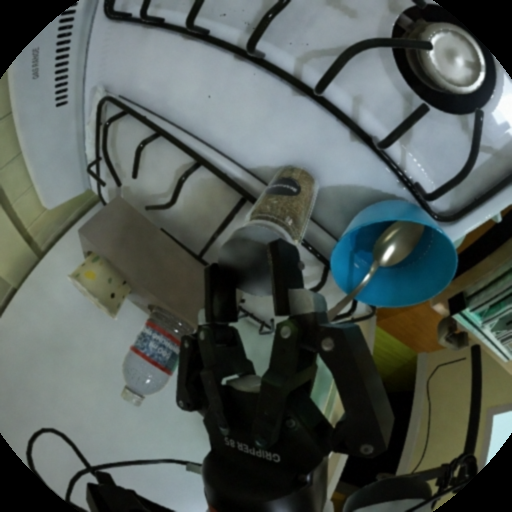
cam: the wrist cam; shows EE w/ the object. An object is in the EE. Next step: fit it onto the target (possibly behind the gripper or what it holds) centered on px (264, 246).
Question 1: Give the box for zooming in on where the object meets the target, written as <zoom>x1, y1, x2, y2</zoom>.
<zoom>220, 180, 330, 290</zoom>
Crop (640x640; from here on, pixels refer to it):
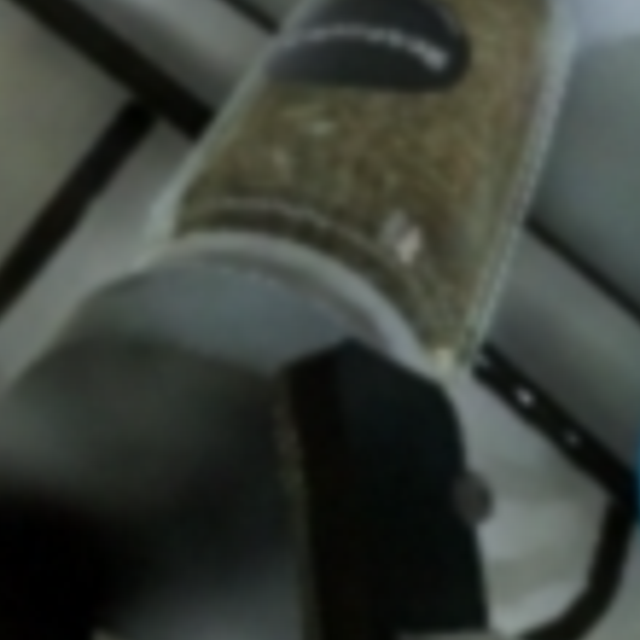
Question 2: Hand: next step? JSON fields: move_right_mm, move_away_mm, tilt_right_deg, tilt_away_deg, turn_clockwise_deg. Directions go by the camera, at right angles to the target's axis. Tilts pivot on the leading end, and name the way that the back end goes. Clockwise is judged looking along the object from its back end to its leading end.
{"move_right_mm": 0.4, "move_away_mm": 0.0, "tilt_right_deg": 0, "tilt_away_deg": 10, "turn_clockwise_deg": 0}
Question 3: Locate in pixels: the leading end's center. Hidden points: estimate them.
(226,444)
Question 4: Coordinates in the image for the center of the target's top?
(258,389)
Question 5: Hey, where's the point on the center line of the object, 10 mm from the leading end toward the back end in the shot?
(195,503)
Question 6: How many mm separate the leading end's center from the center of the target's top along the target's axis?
9.1 mm
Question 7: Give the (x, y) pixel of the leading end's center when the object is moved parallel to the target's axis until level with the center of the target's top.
(255,387)
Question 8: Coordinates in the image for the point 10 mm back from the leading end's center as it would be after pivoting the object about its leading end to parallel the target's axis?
(190,512)
